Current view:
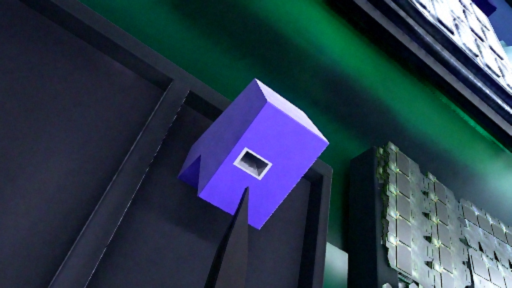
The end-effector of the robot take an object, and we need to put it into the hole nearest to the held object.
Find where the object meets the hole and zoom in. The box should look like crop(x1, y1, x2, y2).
crop(180, 130, 290, 240)
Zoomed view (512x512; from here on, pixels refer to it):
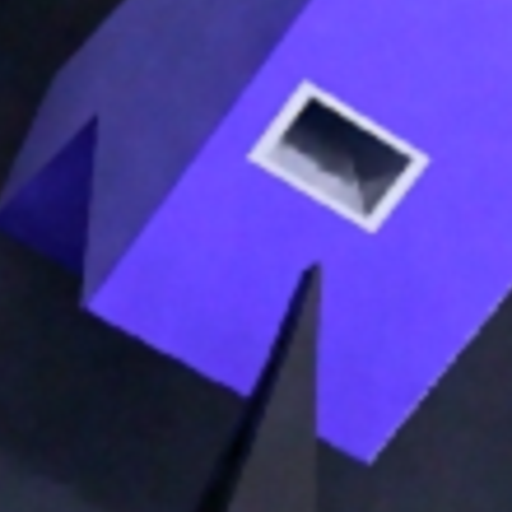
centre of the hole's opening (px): (339, 158)
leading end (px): (312, 269)
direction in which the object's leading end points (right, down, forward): [0.10, -0.42, 0.90]
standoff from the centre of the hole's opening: 15 mm
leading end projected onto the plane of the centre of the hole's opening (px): (297, 186)

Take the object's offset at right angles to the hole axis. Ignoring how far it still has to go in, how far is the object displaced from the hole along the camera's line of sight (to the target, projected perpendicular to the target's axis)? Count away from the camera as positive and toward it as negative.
+2 mm

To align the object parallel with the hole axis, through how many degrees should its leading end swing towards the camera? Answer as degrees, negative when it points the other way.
-1

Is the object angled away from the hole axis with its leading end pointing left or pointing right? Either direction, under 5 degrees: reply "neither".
right

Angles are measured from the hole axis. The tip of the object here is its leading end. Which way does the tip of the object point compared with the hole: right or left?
Right

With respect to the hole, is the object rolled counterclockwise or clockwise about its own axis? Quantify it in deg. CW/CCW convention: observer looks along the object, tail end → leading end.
13 degrees clockwise
